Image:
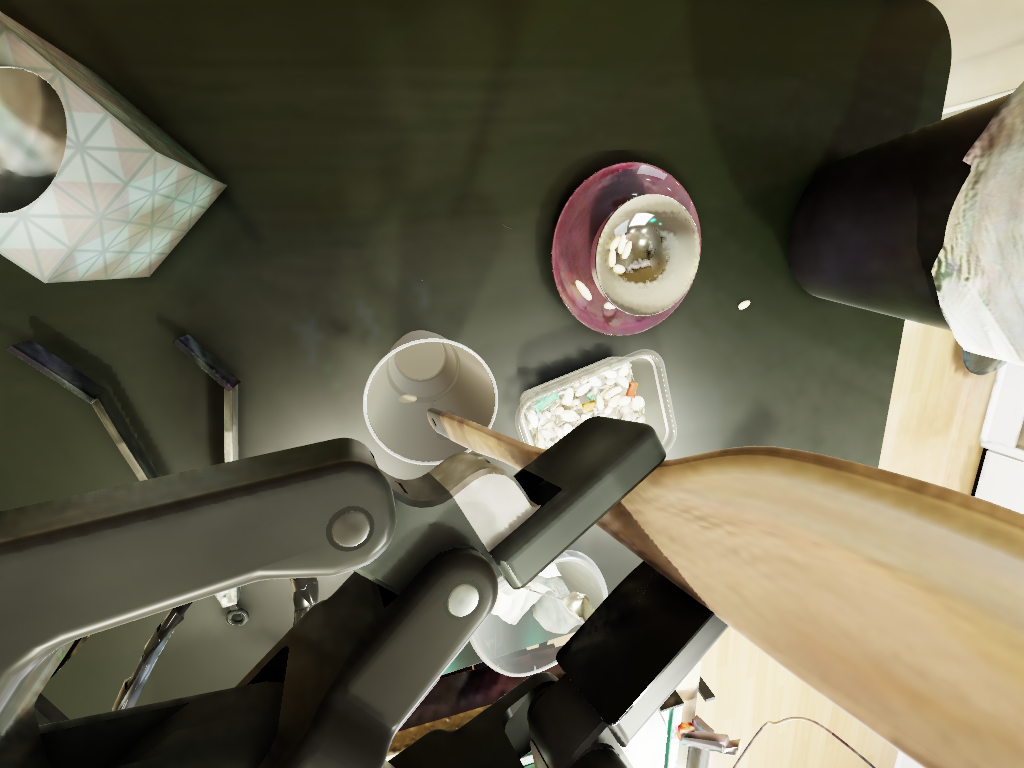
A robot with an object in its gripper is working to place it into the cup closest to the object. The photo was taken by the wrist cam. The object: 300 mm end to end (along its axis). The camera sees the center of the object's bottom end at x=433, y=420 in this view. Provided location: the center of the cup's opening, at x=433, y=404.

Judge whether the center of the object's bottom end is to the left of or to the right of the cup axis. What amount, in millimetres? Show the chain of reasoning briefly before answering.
Leading end at x=433, y=420, cup at x=433, y=404
Gap along the axis ≈ 19.8 mm
Pushed straight in, it lands at x=430, y=410
Its miss has a component of 4.1 px to the left
Scale that way ≈ 1.39 px/mm
Offset = 4.1 / 1.39 = 2.9 mm
=> left, 2.9 mm
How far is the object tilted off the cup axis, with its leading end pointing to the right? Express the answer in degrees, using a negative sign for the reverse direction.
-11
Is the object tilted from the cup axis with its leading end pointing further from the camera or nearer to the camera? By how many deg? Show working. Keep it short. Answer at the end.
Leading end at x=433, y=420
50 mm back along its center line: x=452, y=429
If it were straight, that would be at x=440, y=450
The difference has a component of 15.7 px nearer to the camera
At about 1.58 px/mm, that's 15.7 / 1.58 = 9.9 mm
Its back end leans asin(9.9 / 50) = 11° that way, so its leading end points further from the camera
=> further, 11 degrees
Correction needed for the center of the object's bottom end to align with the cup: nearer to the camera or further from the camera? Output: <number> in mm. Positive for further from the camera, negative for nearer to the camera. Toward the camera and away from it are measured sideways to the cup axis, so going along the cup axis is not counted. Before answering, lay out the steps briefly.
Leading end at x=433, y=420, cup at x=433, y=404
Gap along the axis ≈ 19.8 mm
Pushed straight in, it lands at x=430, y=410
Its miss has a component of 5.5 px further from the camera
Scale that way ≈ 1.29 px/mm
Offset = 5.5 / 1.29 = 4.3 mm
=> -4.3
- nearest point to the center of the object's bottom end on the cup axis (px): x=435, y=413
